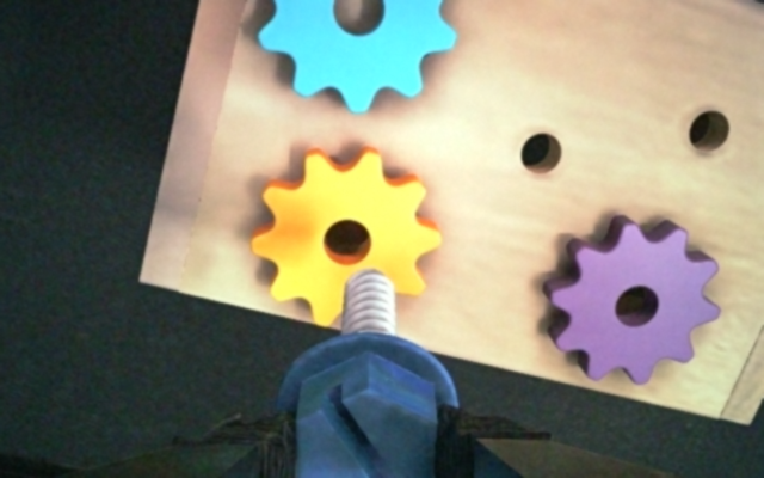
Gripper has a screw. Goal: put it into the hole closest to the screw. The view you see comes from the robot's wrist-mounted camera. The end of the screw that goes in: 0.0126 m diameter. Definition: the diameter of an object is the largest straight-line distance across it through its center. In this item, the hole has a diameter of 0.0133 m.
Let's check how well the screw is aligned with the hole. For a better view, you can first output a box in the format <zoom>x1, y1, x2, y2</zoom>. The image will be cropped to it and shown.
<zoom>230, 140, 510, 420</zoom>
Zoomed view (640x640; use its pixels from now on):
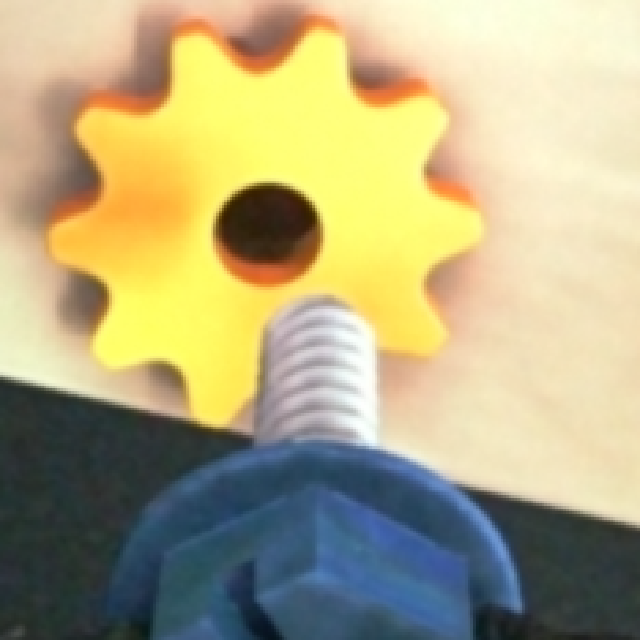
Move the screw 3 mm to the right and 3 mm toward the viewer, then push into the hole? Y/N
No. That move goes the wrong way. Swing the screw's tail end 5.5 degrees to the right and 7.1 degrees toward the viewer, pivoting on its leading end. Shift the screw 3 mm to the left and 3 mm toward the viewer. Then push it straight in.
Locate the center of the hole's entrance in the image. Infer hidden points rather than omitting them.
(267, 236)
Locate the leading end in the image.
(313, 337)
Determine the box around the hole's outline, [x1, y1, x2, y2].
[213, 183, 321, 287]
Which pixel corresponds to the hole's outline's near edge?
(259, 184)
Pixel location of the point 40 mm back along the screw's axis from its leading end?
(307, 565)
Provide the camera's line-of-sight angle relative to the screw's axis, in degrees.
29.3 degrees
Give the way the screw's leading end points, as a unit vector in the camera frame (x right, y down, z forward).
[-0.01, -0.43, 0.90]
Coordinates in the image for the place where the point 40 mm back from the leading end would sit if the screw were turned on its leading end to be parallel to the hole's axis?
(344, 510)
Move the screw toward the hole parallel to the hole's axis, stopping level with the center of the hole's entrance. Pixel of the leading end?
(297, 251)
